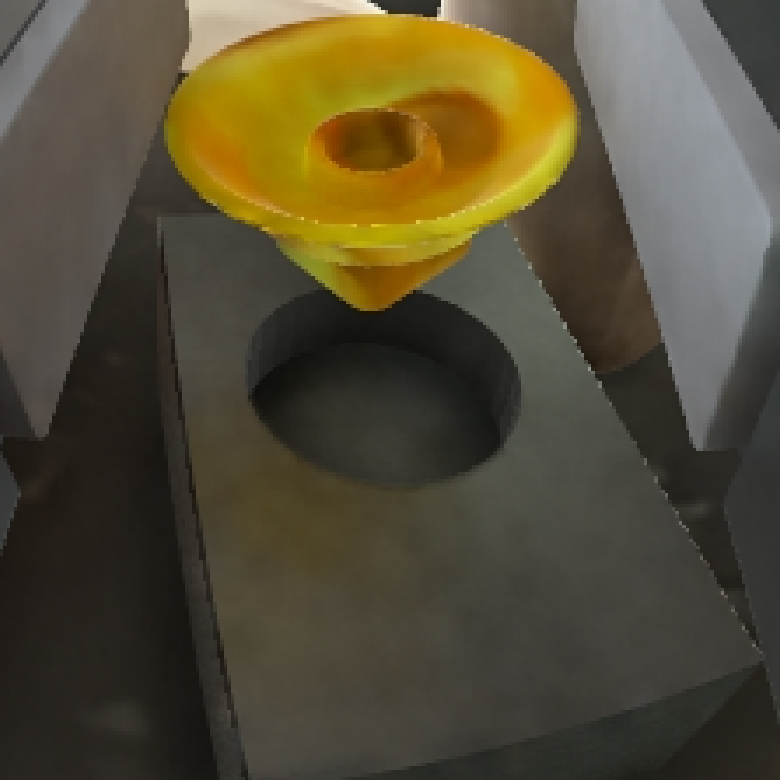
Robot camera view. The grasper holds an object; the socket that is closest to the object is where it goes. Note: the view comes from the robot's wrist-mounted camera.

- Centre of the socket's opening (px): (384, 374)
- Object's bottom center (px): (373, 248)
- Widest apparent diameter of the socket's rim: 280 px
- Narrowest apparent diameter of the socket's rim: 198 px
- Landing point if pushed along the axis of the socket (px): (357, 347)
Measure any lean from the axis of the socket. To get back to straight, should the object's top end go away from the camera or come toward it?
Away
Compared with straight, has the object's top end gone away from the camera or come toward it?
Toward
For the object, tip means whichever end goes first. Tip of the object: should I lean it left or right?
Left.
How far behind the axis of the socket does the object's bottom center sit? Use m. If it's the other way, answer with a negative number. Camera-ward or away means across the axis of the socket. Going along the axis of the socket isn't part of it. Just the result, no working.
0.003
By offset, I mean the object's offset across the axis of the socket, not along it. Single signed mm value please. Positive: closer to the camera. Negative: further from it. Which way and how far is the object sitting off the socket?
-3
